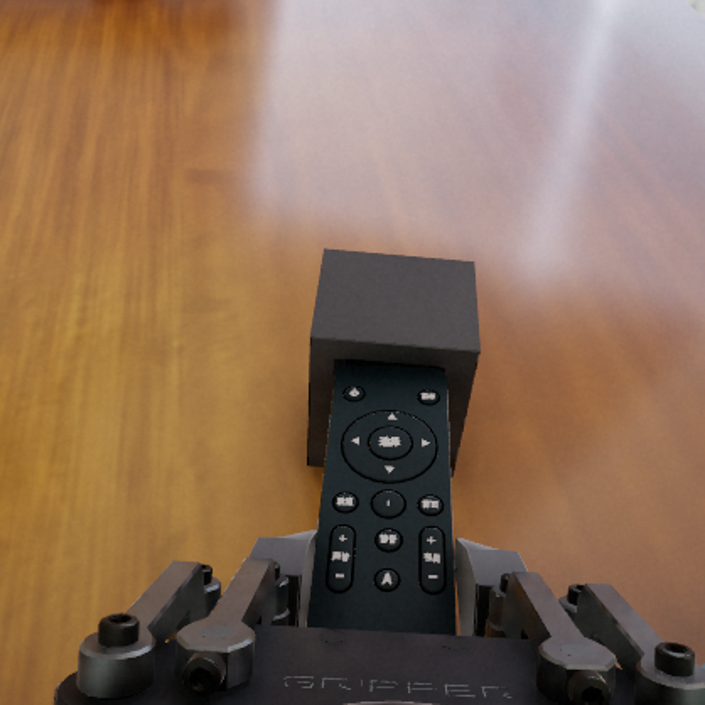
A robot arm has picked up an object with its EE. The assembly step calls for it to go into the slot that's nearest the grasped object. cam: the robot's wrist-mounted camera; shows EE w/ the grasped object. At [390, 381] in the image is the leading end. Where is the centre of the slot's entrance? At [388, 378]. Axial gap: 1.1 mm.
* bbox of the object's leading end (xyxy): [339, 364, 442, 398]
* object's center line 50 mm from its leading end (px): [386, 500]
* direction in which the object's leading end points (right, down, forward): [0.03, -0.64, 0.77]
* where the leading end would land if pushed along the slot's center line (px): [391, 379]
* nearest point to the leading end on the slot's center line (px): [388, 381]
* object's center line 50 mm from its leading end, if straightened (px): [384, 504]

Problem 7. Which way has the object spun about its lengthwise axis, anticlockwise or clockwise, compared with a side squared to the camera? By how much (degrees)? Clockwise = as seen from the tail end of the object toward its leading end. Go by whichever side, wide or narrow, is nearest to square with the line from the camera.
0 degrees

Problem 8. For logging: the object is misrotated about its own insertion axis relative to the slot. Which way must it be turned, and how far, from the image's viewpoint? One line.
clockwise 3 degrees

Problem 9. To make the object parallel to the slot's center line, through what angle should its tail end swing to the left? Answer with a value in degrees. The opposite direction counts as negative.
0

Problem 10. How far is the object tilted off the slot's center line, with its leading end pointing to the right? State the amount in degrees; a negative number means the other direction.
0

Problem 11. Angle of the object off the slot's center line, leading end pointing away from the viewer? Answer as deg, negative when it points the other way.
2

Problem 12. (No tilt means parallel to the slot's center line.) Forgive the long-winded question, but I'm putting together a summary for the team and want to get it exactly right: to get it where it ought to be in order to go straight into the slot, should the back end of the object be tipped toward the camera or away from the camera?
Away

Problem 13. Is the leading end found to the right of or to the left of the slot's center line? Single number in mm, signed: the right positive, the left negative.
0.7

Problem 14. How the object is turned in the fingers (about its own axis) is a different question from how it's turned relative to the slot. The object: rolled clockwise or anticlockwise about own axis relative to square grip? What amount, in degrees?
anticlockwise, 2 degrees

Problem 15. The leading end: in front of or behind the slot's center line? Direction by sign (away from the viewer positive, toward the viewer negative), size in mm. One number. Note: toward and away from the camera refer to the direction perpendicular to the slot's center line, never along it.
0.2
